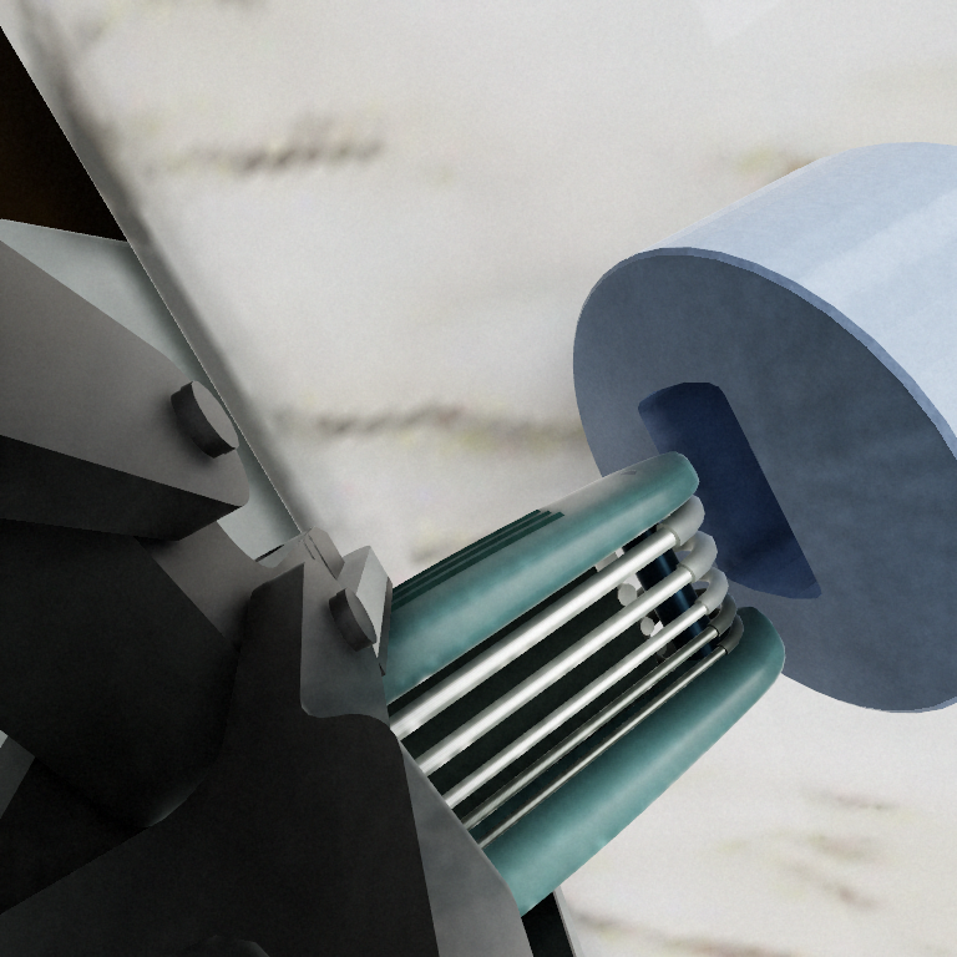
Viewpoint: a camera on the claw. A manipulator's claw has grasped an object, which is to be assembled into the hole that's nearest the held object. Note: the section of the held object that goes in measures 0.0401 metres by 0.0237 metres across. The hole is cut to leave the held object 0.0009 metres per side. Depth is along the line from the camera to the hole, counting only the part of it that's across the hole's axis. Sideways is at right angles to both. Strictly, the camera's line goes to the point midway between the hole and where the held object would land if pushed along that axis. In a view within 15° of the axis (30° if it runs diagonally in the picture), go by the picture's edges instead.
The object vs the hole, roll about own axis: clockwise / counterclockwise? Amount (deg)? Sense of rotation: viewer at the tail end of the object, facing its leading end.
0.6° clockwise
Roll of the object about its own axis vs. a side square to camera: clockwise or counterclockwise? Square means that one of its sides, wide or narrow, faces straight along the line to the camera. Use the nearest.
Clockwise
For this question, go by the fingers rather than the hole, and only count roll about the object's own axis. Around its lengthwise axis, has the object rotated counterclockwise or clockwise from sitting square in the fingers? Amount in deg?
1.2° counterclockwise
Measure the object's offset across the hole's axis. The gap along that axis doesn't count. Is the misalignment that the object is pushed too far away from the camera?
No
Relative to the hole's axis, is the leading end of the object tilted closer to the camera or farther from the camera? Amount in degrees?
0.3° closer
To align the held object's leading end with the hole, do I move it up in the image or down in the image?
Up
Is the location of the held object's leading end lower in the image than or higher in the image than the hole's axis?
Lower
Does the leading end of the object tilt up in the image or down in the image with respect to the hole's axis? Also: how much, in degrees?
0.4° up
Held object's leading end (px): (721, 545)
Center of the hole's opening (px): (721, 492)
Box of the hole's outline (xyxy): [631, 373, 830, 607]
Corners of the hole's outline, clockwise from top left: (631, 398), (714, 373), (830, 607), (726, 583)
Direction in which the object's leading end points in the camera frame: [0.84, -0.50, 0.22]
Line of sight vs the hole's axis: 59.0°
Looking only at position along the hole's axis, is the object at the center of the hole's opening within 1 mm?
No
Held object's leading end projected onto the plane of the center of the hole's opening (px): (766, 513)
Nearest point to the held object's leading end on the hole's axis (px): (677, 521)
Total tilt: 0.5°
